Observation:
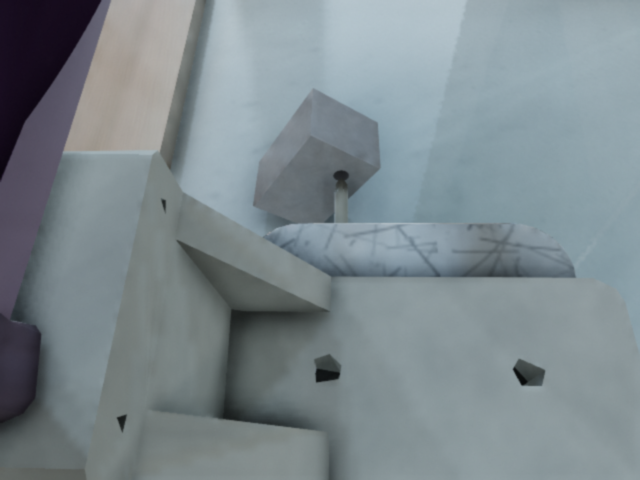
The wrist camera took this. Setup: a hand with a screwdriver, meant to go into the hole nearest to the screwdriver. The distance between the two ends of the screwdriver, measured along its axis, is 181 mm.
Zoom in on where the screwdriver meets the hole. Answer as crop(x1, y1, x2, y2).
crop(290, 140, 390, 240)
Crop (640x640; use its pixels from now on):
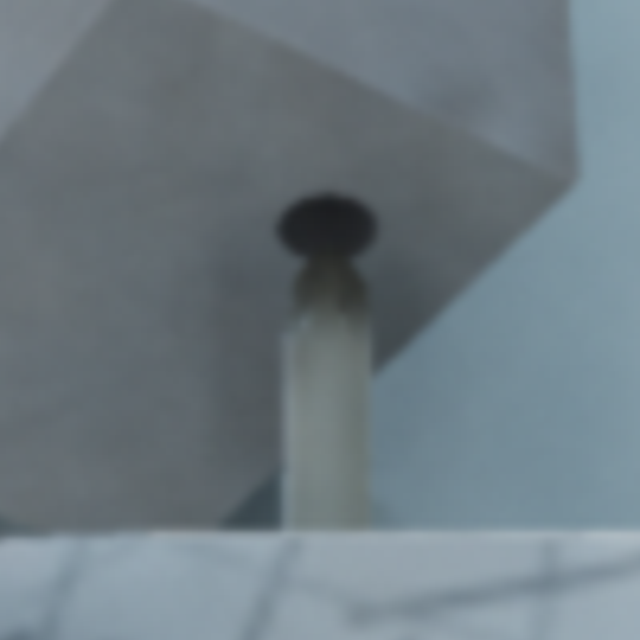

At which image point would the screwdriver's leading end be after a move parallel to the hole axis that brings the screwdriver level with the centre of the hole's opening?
[329, 225]

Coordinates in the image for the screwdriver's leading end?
[329, 250]

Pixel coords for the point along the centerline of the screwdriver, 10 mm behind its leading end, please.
[328, 388]

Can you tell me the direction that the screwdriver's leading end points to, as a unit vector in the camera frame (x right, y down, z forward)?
[0.03, -0.90, 0.44]

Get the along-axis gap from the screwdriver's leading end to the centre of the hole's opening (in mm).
2.1 mm

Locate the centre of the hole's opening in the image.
[327, 228]

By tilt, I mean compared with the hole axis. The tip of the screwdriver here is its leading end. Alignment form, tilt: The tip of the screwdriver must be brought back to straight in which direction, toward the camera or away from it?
The tip must be brought back 9° away from the camera.

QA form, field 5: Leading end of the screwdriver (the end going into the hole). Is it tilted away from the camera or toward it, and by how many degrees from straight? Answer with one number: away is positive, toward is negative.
-9°

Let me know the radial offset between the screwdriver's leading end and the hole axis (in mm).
0.3 mm
